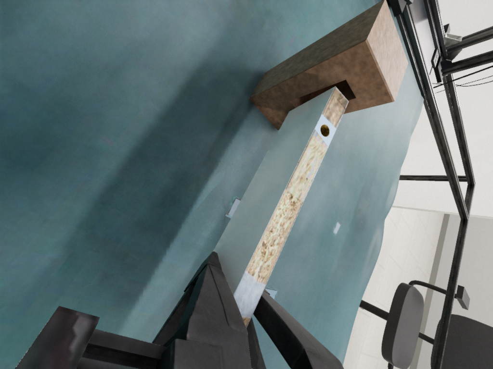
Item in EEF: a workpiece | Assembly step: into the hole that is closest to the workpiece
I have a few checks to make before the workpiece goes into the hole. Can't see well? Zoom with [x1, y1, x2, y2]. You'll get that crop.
[180, 20, 470, 310]
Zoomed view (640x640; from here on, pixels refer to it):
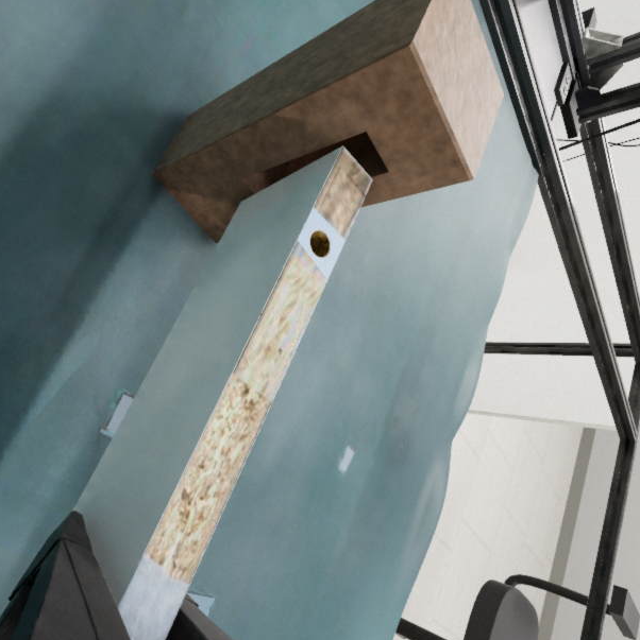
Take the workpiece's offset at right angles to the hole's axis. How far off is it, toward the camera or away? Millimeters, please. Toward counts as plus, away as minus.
-2 mm
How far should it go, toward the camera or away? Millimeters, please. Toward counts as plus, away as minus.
+2 mm
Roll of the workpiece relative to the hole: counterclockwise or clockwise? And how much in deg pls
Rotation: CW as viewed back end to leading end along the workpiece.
9.4° counterclockwise
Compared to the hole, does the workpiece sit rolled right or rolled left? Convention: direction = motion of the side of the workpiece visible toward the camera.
Left
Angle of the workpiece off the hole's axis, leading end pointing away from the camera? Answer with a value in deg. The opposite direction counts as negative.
-0.9
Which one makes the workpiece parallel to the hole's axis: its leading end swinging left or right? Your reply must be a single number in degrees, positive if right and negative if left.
-0.3
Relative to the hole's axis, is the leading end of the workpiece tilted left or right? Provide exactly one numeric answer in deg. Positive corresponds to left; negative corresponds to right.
-0.3
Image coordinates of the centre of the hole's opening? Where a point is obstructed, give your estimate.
(308, 175)
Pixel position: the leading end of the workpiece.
(299, 192)
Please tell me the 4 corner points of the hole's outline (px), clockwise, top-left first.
(242, 178), (366, 131), (388, 171), (266, 208)
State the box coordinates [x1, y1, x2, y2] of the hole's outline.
[242, 131, 388, 208]
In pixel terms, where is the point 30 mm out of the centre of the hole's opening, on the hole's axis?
(278, 236)
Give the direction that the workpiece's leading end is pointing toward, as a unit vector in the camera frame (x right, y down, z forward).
[0.46, -0.85, 0.26]
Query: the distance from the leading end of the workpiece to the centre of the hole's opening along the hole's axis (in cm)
0.7
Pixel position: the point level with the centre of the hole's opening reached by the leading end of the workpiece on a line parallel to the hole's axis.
(305, 178)
